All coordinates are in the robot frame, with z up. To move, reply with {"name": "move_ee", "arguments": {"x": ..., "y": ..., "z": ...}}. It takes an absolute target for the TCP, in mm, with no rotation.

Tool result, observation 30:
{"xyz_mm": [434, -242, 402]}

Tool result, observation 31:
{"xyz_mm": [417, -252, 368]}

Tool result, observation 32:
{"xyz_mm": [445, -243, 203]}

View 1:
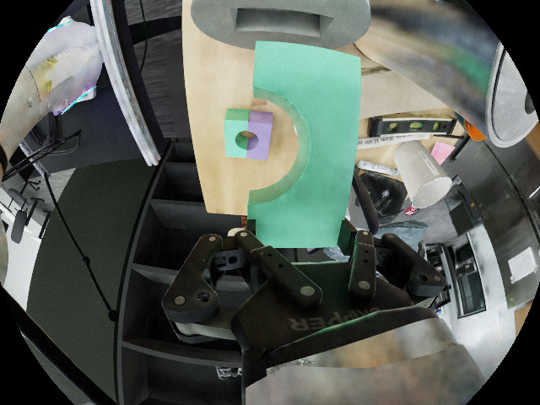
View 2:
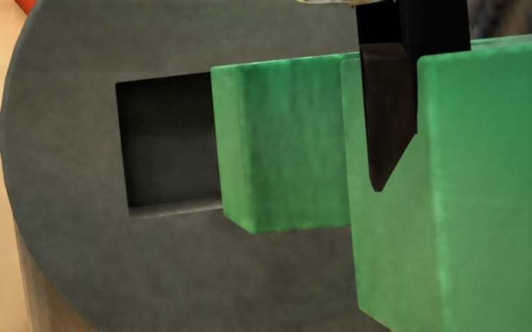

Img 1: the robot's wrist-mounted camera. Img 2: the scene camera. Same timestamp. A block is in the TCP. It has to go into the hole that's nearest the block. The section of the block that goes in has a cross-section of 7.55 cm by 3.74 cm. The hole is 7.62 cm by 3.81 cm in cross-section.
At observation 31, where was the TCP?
[417, -252, 368]
